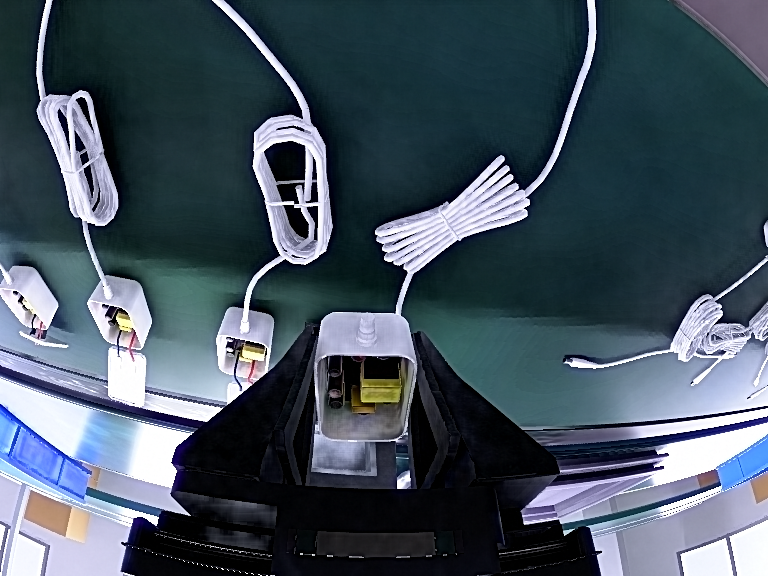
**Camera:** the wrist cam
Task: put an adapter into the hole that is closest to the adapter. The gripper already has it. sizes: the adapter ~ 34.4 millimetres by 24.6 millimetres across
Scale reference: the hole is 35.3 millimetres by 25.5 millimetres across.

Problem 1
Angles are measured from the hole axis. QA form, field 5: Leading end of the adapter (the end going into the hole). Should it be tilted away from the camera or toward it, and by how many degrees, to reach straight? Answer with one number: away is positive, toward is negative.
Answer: 11°
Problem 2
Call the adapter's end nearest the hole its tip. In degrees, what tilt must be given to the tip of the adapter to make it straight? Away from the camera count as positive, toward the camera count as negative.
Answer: +11°
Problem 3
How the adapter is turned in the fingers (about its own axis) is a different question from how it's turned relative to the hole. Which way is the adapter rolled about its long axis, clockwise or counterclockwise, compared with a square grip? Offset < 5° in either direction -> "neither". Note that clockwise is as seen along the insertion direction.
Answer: neither
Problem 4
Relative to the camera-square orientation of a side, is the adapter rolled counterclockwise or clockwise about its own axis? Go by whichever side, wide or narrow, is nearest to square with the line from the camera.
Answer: Counterclockwise
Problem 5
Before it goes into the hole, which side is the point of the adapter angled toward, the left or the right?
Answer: It's angled toward the right.
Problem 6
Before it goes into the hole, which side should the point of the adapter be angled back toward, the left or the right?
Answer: It should be angled back toward the left.
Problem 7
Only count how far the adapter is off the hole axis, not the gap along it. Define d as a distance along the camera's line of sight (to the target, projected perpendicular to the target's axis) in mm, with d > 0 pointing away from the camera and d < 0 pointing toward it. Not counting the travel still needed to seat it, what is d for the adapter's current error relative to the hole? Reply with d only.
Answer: -4
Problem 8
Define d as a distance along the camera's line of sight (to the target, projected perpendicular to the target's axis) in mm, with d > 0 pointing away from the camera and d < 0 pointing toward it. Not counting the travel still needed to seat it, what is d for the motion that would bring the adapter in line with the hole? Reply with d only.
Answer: 4
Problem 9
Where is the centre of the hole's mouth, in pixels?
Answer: (338, 447)
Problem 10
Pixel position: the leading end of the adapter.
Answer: (361, 418)
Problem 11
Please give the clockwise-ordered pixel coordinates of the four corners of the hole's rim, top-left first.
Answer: (308, 423), (370, 429), (370, 471), (305, 466)
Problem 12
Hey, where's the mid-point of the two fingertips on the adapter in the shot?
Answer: (364, 339)
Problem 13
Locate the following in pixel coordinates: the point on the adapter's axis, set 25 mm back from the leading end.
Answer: (363, 378)
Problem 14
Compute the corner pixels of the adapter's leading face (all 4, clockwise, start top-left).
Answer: (329, 397), (393, 398), (397, 441), (326, 441)
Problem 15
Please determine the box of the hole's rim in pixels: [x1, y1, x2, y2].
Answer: [305, 423, 370, 471]
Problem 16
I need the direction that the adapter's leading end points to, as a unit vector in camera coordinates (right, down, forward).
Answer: [-0.07, 0.84, 0.53]
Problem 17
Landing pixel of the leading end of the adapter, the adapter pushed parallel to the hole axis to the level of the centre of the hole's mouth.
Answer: (344, 457)
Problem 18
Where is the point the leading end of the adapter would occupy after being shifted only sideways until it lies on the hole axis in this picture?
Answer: (354, 407)
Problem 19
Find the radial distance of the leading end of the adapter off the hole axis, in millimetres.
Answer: 6
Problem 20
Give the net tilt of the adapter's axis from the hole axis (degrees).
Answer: 16
